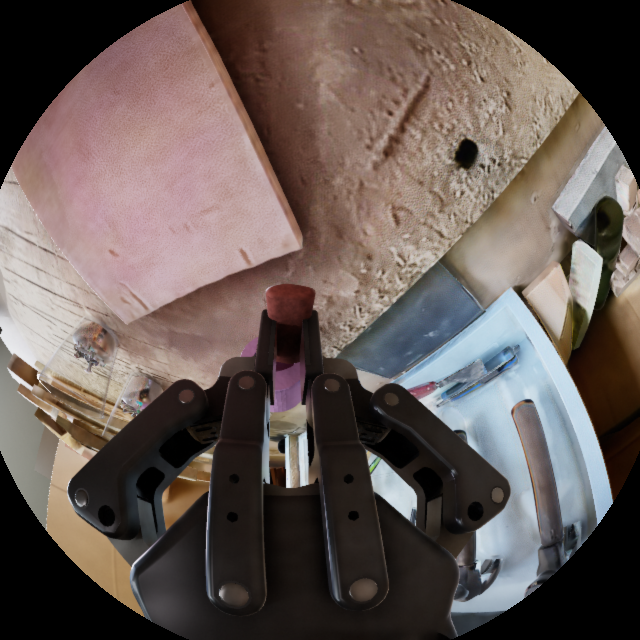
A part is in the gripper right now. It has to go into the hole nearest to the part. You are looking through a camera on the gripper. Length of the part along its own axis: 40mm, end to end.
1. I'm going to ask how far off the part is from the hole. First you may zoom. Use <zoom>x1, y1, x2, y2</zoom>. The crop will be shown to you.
<zoom>240, 280, 380, 420</zoom>
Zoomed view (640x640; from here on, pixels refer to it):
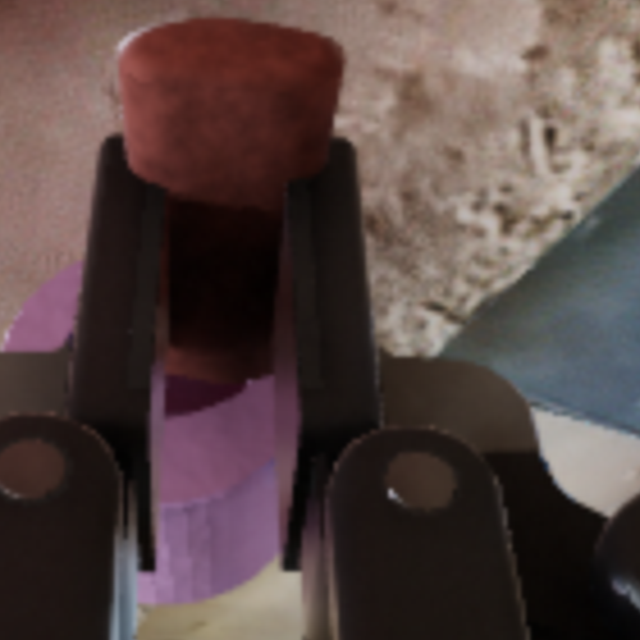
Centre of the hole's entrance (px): (155, 362)
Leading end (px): (219, 346)
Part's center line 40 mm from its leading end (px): (232, 46)
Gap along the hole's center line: 9.1 mm
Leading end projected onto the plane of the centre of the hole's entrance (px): (220, 390)
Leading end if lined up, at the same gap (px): (151, 317)
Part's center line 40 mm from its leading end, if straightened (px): (219, 71)
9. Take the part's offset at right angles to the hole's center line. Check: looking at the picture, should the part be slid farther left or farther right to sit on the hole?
Farther left
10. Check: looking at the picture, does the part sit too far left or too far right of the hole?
Too far right
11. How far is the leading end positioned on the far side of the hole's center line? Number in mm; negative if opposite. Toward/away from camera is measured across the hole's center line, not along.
-4.4
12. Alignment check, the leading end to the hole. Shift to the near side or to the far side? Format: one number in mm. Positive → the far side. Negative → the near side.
4.4
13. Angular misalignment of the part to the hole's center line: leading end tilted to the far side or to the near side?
Near side
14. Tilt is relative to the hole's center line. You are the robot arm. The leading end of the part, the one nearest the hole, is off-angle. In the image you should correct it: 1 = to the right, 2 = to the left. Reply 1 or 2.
1
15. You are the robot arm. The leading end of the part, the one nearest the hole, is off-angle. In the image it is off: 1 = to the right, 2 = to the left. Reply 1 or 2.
2
